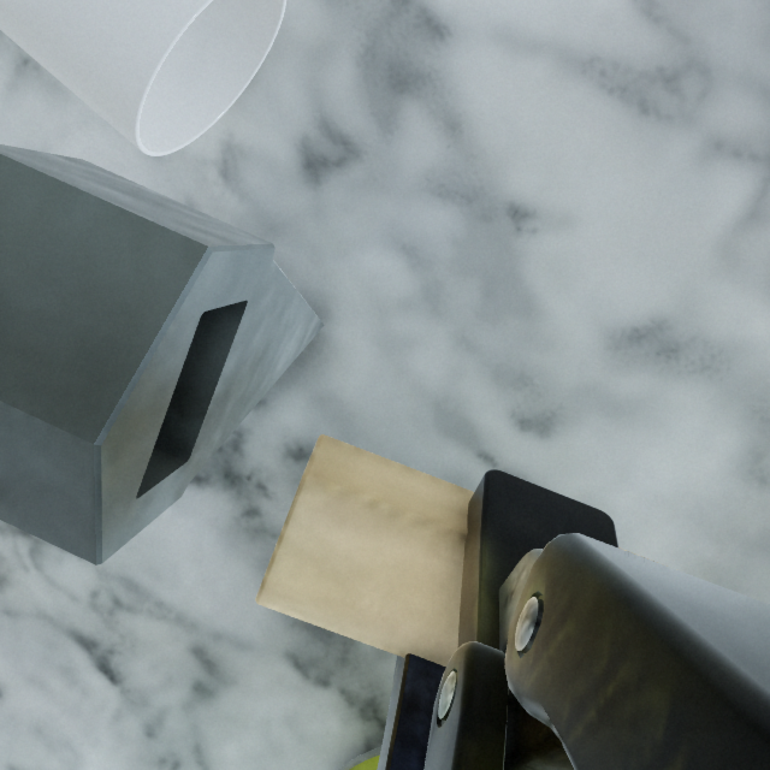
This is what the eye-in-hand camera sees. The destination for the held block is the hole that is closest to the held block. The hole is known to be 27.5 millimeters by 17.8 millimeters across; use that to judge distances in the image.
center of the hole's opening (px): (194, 395)
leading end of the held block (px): (287, 516)
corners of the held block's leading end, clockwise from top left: (320, 431), (274, 551), (252, 604), (303, 473)
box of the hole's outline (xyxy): [134, 299, 248, 501]
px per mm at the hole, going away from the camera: 2.0
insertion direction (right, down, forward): [-0.91, -0.41, 0.05]
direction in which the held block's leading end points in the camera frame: [-0.93, -0.36, -0.05]
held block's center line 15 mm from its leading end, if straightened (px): (373, 556)
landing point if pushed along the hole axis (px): (188, 470)
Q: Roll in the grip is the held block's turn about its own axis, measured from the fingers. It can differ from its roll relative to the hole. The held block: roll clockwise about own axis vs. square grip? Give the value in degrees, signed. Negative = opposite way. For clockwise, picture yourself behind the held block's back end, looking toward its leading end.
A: +8.4
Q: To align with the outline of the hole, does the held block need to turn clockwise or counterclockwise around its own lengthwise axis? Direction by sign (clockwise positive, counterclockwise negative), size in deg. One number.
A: +6.6
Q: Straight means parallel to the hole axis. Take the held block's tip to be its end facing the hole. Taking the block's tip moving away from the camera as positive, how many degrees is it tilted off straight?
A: -5.1°
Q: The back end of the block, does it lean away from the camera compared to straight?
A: Yes
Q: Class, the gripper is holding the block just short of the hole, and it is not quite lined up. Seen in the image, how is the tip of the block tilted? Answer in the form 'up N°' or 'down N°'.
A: down 4.0°
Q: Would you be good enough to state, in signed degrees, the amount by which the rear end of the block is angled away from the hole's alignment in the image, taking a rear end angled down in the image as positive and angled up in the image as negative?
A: -4.0°
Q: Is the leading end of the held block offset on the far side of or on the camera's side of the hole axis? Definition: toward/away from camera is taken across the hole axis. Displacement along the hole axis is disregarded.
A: far side
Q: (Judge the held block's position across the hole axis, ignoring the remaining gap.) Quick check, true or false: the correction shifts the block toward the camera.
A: True
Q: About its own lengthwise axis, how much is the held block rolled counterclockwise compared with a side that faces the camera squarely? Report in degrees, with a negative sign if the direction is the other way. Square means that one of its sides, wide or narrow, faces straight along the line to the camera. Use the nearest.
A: +32.7
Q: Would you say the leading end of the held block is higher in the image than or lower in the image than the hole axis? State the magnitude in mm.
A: 10.4 mm lower
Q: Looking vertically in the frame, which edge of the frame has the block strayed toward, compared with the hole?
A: The bottom edge
